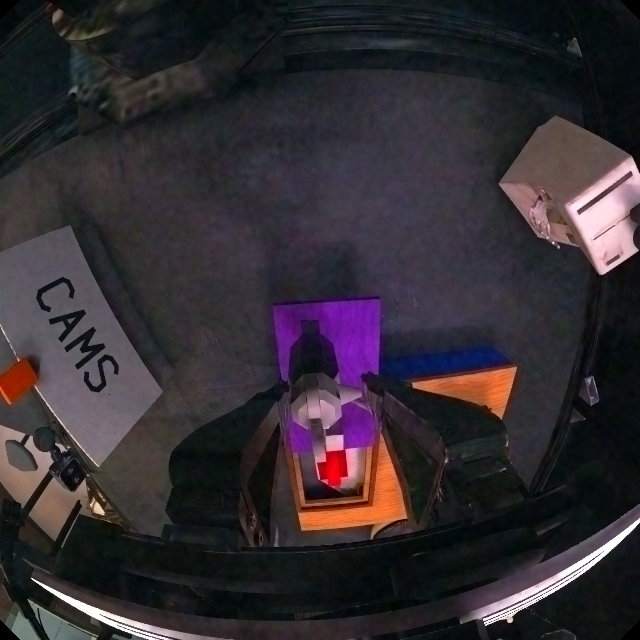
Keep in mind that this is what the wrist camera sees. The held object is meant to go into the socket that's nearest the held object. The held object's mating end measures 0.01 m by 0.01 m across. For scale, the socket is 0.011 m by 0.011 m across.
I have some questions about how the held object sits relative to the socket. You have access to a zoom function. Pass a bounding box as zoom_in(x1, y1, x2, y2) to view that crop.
zoom_in(270, 280, 370, 380)
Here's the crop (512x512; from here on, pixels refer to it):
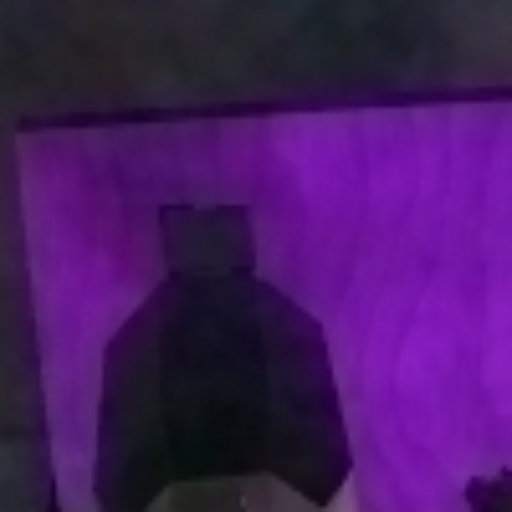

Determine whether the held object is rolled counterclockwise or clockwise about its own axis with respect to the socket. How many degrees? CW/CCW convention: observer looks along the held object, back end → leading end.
2° counterclockwise

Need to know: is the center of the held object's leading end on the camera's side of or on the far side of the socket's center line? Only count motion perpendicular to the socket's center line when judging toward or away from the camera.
far side

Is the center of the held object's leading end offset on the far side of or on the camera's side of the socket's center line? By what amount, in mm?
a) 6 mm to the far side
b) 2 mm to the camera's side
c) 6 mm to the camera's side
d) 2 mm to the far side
a

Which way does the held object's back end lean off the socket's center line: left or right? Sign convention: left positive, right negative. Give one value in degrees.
0
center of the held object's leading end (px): (212, 295)
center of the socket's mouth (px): (210, 247)
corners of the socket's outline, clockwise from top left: (163, 209), (251, 203), (255, 284), (169, 290)
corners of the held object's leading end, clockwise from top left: (179, 270), (239, 264), (245, 319), (185, 325)
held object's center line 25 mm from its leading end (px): (217, 377)
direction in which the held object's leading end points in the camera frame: [-0.05, -0.34, 0.94]
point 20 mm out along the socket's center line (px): (214, 309)
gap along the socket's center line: 2 mm
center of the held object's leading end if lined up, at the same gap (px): (210, 252)
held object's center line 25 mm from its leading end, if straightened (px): (218, 380)
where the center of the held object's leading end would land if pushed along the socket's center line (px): (211, 290)
